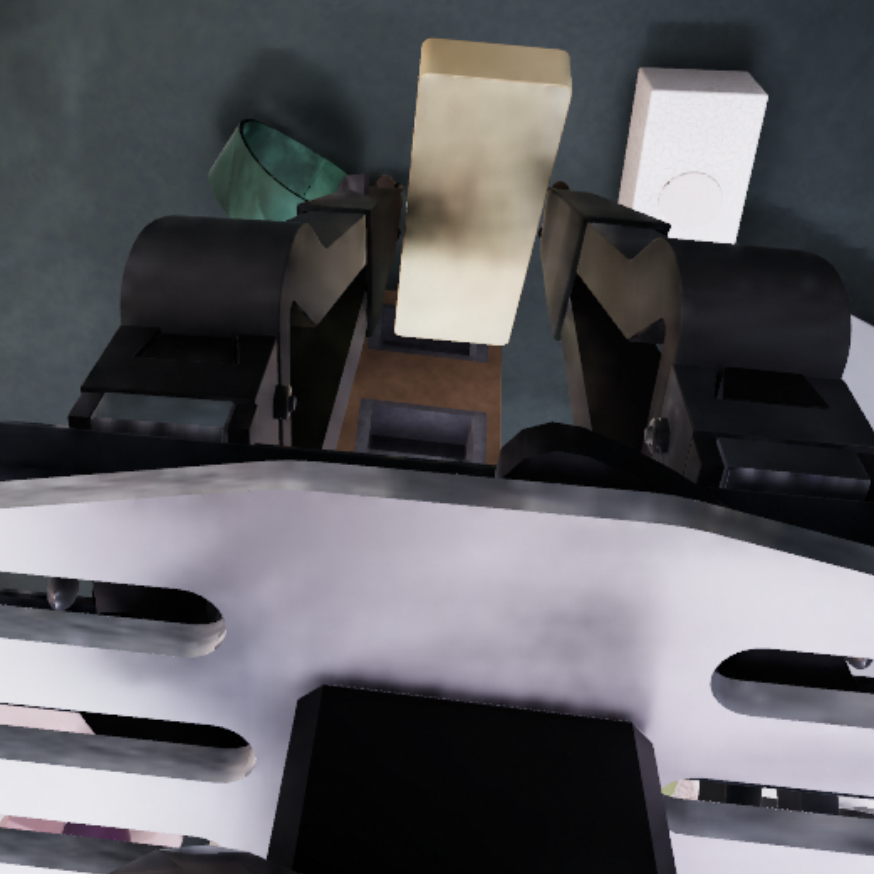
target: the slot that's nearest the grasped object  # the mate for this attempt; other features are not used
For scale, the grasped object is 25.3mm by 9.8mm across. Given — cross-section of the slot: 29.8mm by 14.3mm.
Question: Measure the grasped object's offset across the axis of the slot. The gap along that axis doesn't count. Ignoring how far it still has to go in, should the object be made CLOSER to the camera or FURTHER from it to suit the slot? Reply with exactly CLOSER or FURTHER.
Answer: FURTHER
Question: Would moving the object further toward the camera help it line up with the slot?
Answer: No
